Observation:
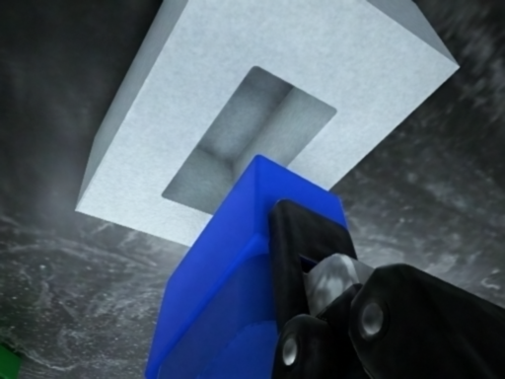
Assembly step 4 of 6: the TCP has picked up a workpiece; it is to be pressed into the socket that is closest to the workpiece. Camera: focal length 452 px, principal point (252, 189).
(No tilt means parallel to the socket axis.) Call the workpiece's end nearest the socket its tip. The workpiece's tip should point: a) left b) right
a
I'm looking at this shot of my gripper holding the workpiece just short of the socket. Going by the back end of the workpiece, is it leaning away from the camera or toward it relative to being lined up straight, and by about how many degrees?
Toward the camera, 14°
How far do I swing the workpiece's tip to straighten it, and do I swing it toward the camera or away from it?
14°, toward the camera
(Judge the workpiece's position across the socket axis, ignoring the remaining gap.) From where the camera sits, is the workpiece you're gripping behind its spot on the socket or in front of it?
Behind
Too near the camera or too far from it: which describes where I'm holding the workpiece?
Too far from it.
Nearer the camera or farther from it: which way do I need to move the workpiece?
Nearer the camera.
